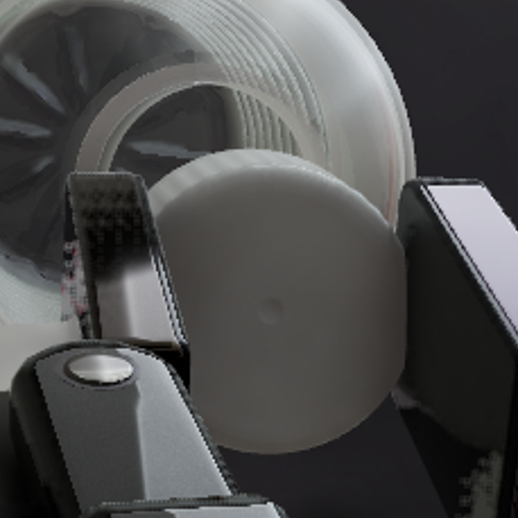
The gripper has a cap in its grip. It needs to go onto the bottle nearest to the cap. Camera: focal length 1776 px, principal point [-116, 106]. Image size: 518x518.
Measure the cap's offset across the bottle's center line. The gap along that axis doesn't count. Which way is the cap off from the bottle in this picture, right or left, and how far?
Right, 1.0 mm

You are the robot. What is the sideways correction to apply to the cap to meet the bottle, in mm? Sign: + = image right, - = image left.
-1.0 mm

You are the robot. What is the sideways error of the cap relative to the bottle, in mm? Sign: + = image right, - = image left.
+1.0 mm

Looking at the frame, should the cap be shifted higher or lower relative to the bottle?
Higher

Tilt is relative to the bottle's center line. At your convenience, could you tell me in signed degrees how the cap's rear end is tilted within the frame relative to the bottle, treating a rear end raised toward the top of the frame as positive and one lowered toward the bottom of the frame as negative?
-2°
